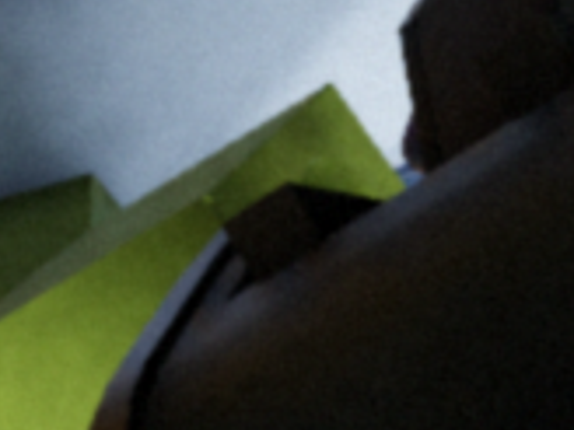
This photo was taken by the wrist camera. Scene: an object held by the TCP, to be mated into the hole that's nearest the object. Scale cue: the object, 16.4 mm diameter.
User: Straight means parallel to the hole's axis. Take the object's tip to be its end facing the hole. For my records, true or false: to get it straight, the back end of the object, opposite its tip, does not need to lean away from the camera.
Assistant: False
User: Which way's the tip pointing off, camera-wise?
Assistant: Away from the camera.
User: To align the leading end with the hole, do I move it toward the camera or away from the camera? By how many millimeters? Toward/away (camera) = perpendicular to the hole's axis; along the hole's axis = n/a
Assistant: Away, 3.1 mm
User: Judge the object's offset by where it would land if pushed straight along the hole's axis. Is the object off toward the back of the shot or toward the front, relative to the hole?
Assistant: Toward the front
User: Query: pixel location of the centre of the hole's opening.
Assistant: (343, 212)
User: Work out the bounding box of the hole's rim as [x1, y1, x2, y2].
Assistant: [300, 157, 384, 270]
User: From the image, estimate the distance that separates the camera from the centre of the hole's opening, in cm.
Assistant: 23.3 cm
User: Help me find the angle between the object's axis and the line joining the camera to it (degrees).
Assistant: 60°
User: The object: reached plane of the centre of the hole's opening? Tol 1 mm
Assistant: No
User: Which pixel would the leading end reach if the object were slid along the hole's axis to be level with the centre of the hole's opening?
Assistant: (329, 208)
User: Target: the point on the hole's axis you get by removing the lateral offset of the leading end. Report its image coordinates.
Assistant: (429, 159)
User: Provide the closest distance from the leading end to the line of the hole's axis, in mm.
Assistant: 3.7 mm
